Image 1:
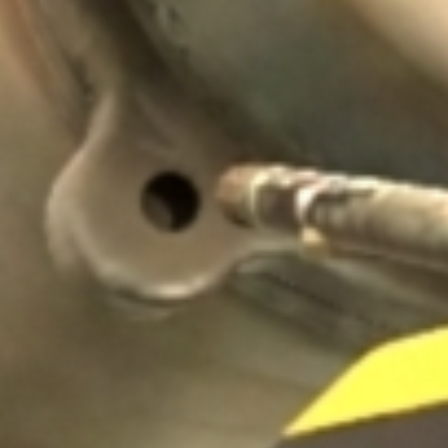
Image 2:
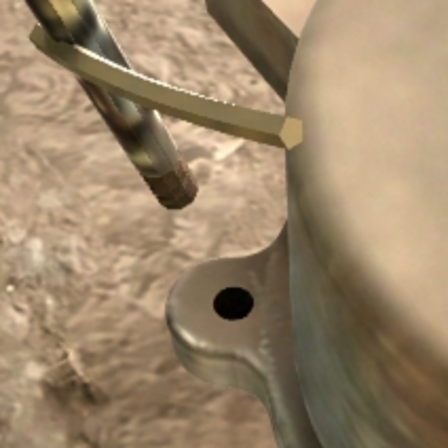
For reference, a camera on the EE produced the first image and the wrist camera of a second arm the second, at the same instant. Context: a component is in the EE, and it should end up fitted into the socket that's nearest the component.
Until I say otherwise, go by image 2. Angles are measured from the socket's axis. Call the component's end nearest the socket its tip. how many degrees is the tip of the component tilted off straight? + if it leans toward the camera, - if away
-6°

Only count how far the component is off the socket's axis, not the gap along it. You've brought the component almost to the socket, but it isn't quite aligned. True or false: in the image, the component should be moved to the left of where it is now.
False

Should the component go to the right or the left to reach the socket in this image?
The right

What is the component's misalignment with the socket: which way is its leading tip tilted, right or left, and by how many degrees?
Right, 12 degrees

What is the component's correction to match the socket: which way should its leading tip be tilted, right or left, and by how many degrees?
Left, 12 degrees

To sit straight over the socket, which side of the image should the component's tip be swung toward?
Left

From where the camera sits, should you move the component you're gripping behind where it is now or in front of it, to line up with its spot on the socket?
Behind
